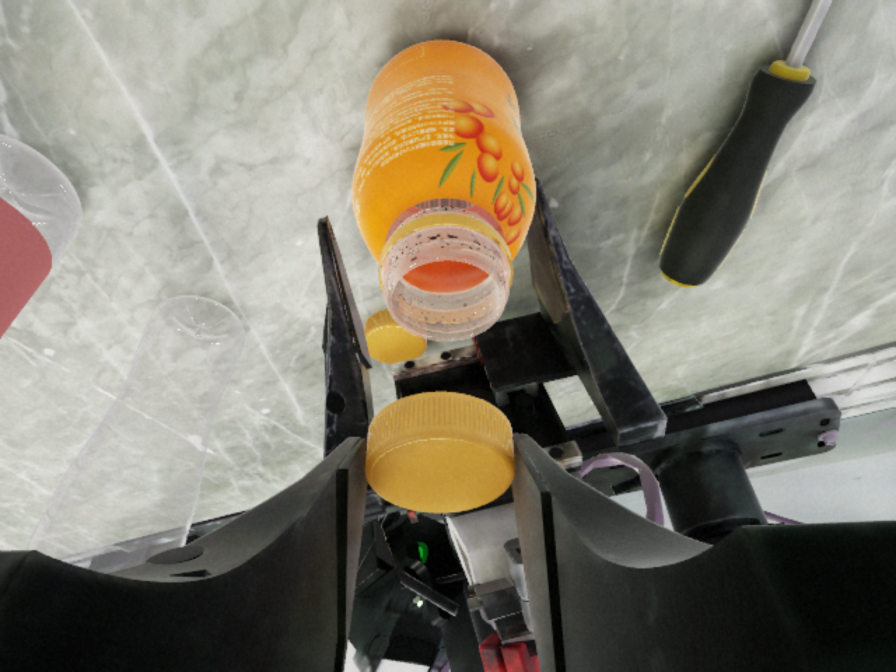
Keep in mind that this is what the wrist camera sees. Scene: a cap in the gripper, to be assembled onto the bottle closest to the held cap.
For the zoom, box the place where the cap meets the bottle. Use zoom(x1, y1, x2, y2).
zoom(250, 180, 570, 500)
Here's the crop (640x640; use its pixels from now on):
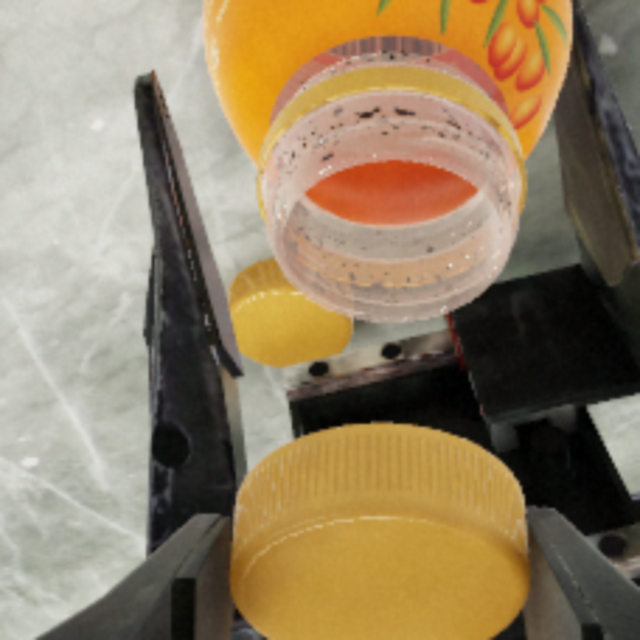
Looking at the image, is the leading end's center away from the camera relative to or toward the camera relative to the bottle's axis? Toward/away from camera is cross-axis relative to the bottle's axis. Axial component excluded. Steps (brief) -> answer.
Leading end at (380,515), bottle at (393,245)
Gap along the axis ≈ 30.7 mm
Pushed straight on, it lands at (378,346)
Its miss has a component of 101.0 px away from the camera
Scale that way ≈ 4.42 px/mm
Offset = 101.0 / 4.42 = 22.9 mm
Answer: Away
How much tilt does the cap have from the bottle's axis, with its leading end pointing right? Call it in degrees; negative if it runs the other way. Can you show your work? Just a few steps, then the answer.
Leading end at (380,515)
10 mm back along its center line: (380,578)
If it were straight, that would be at (381,581)
The difference has a component of 0.6 px left
At about 7.5 px/mm, that's 0.6 / 7.5 = 0.1 mm
Its tail end leans asin(0.1 / 10) = 1° that way, so its leading end points right
Answer: 1
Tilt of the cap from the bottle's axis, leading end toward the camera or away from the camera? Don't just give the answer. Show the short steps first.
If it were straight, the cap would be seen about 60° from end-on
It's seen about 55° from end-on
Its tail end leans 60 - 55 = 5° toward the camera, so its leading end points away from the camera
Answer: Away
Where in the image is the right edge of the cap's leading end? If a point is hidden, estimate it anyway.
(524,514)
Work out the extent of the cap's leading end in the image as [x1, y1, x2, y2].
[235, 422, 523, 592]
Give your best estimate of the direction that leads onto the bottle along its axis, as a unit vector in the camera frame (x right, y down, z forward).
[-0.02, -0.75, 0.66]
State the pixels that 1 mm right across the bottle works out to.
7.0
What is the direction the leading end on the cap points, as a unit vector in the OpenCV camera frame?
[-0.01, -0.69, 0.72]
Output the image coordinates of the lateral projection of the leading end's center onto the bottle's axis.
(397,420)
